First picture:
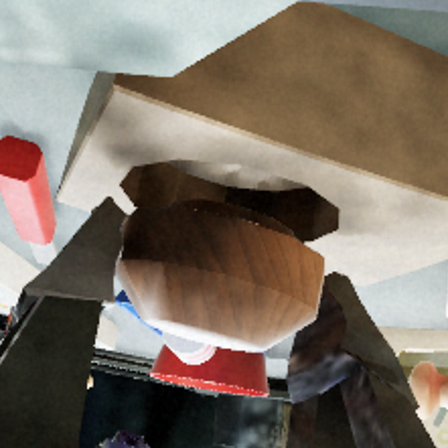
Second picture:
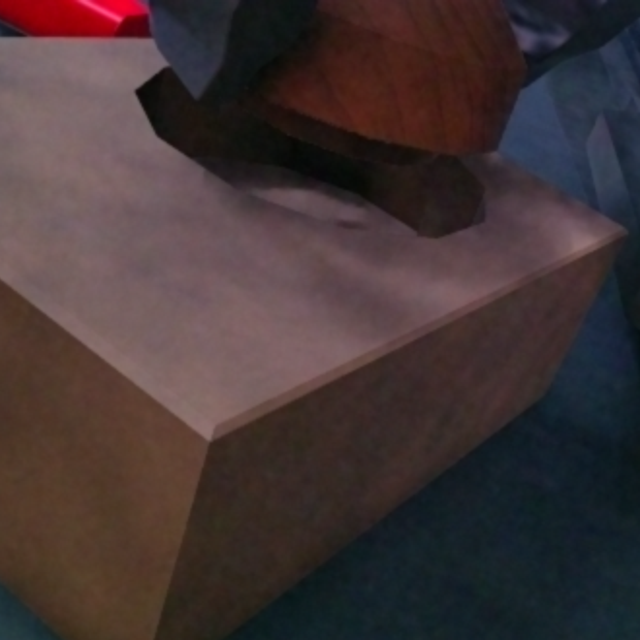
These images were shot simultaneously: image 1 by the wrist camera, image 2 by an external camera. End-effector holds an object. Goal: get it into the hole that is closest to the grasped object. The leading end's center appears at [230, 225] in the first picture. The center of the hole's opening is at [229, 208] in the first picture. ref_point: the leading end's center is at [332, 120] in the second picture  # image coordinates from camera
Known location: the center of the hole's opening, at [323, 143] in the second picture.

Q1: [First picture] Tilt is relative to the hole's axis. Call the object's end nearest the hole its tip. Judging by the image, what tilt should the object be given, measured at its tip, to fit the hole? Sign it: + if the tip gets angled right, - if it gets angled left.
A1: -4°
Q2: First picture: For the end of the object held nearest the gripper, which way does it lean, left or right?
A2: left
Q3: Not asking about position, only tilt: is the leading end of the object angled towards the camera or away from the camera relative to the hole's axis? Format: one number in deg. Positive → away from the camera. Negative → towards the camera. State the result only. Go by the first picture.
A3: -1
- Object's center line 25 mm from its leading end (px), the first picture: [202, 336]
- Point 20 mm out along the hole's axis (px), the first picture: [214, 296]
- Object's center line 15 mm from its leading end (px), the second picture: [365, 7]
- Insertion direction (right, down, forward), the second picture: [-0.36, 0.78, 0.51]
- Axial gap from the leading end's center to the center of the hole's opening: 4 mm
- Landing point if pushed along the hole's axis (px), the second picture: [324, 146]
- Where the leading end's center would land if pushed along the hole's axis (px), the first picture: [233, 208]
